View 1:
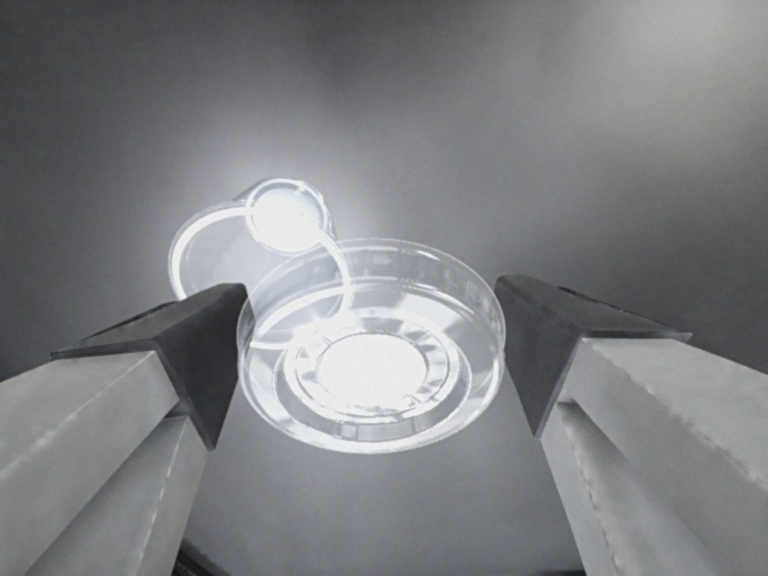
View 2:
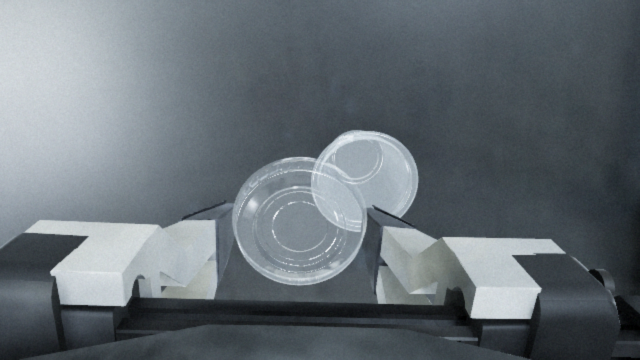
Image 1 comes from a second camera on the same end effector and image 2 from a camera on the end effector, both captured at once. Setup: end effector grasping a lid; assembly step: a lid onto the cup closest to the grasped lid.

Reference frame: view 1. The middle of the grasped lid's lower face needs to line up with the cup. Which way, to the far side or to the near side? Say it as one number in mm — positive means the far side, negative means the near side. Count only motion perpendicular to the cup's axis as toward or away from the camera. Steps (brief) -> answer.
View 1: leading end at (372, 352), cup at (263, 287)
View 2: leading end at (300, 221), cup at (365, 184)
Let g be the gap along the axis, d the offset away from view 1's camera, and s the offset to the right in view 1
s ≈ 23.8 mm
In view 1 it looks 5.3 mm out along the axis: 0.64 g + 0.75 d - 0.14 s = 5.3
In view 2 it looks 4.8 mm out along the axis: 0.38 g - 0.73 d - 0.56 s = 4.8
Solving: g = 26.5 mm, d = -11.1 mm
So: 11.1

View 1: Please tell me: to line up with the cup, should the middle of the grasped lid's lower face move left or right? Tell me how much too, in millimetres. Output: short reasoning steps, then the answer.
Leading end at (372, 352), cup at (263, 287)
Gap along the axis ≈ 26.4 mm
Pushed straight on, it lands at (371, 268)
Its miss has a component of 103.0 px right
Scale that way ≈ 4.33 px/mm
Offset = 103.0 / 4.33 = 23.8 mm
So: 23.8 mm left

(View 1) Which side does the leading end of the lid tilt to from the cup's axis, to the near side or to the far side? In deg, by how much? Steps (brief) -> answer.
If it were straight, the lid would be seen about 47° from end-on
It's seen about 47° from end-on
Its tail end leans 47 - 47 = 0°
So: 0°
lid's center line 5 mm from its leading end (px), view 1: (372, 374)
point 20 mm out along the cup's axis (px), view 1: (243, 349)
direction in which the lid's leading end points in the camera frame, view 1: [-0.03, -0.61, 0.79]
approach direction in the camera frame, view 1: [-0.03, -0.61, 0.79]
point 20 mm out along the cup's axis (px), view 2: (371, 204)
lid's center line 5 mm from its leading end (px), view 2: (300, 227)
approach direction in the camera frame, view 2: [-0.03, -0.35, 0.94]
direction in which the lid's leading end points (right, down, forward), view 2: [-0.04, -0.35, 0.94]
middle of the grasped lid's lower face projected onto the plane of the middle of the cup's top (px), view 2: (300, 192)
